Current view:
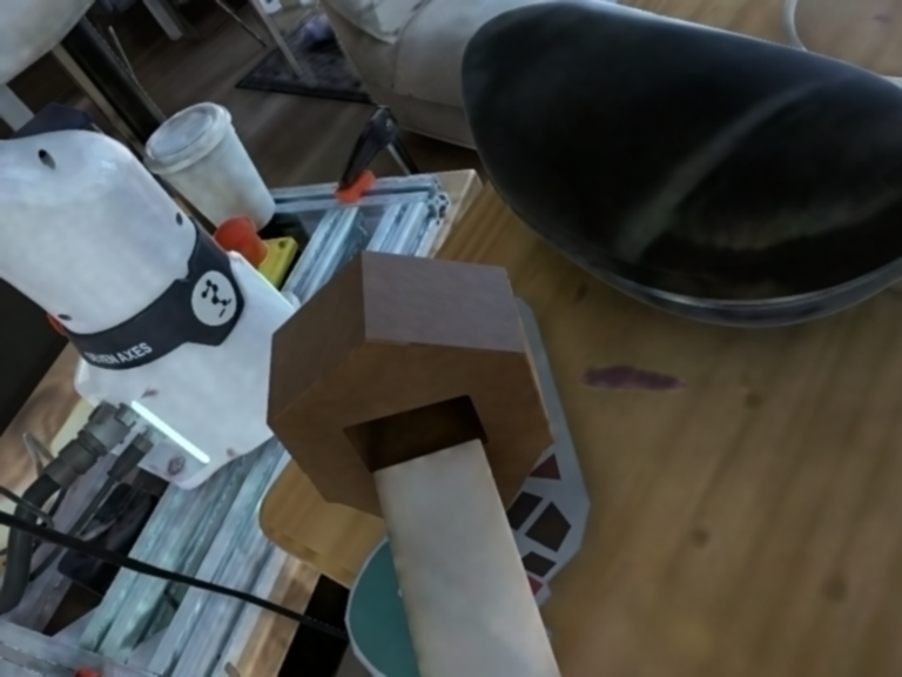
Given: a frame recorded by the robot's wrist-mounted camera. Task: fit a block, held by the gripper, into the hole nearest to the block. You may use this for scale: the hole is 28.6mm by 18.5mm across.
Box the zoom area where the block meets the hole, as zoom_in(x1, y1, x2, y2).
zoom_in(260, 227, 710, 677)
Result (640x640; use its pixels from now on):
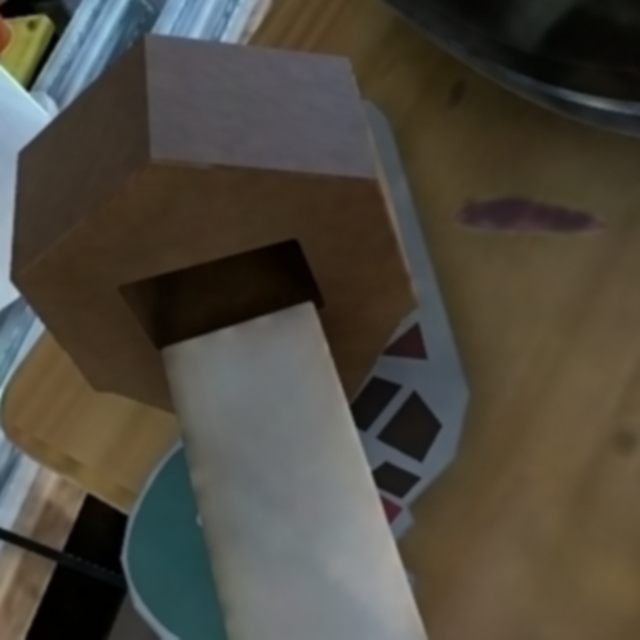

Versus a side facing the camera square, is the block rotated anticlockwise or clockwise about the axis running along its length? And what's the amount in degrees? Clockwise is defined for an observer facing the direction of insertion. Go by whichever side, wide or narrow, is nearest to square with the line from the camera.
2.2° anticlockwise

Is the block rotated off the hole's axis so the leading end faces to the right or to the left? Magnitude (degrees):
8.5° left

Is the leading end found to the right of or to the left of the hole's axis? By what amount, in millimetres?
2.3 mm right

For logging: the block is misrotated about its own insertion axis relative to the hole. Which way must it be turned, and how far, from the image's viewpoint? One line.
counterclockwise 5.9 degrees

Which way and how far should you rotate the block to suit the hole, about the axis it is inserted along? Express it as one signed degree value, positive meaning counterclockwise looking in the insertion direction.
+5.9°

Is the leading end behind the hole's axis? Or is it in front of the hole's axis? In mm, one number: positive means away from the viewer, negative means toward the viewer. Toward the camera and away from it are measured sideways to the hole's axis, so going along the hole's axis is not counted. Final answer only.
6.1

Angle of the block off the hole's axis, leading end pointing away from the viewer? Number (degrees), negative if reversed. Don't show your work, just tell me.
-5.3

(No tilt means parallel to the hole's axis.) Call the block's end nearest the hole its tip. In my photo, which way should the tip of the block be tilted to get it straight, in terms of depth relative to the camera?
Away from the camera

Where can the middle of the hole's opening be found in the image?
[224, 297]

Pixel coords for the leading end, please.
[244, 344]

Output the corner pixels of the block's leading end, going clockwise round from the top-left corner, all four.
[159, 347], [312, 298], [322, 341], [179, 387]

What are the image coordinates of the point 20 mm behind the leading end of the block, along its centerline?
[277, 461]

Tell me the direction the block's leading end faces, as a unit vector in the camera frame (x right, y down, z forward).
[-0.26, -0.75, 0.61]

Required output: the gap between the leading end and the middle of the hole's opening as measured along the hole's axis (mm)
4.9

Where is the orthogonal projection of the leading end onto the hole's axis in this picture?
[226, 323]

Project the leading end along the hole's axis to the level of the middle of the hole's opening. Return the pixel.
[241, 318]

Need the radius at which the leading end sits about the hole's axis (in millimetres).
6.5
